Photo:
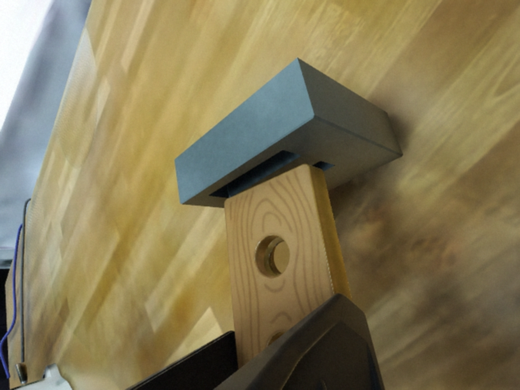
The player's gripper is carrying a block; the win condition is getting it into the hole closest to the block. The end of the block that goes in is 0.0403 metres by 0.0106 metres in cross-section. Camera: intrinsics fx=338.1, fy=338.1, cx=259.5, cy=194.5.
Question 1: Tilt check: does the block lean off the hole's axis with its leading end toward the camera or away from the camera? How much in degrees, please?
Away, 3 degrees
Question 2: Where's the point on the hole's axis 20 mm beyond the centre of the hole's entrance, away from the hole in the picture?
[262, 228]
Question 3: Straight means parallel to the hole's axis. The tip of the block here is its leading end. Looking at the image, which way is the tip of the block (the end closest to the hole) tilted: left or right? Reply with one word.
right
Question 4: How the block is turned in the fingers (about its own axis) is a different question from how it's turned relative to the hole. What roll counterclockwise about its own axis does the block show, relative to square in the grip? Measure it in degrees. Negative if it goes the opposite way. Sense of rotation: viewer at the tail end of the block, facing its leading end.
0
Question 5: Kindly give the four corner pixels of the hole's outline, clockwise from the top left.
[207, 195], [281, 149], [302, 155], [229, 198]
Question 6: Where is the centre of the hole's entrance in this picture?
[252, 177]
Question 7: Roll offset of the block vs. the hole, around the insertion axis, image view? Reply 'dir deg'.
cw 4
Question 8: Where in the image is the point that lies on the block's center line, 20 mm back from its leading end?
[277, 235]
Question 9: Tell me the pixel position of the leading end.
[269, 183]
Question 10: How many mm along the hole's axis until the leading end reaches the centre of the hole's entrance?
4.0 mm
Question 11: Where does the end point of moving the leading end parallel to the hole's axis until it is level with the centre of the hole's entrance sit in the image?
[266, 173]
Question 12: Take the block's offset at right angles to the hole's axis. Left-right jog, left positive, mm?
5.8 mm
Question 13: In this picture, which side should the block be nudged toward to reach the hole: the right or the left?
It should be nudged toward the left.
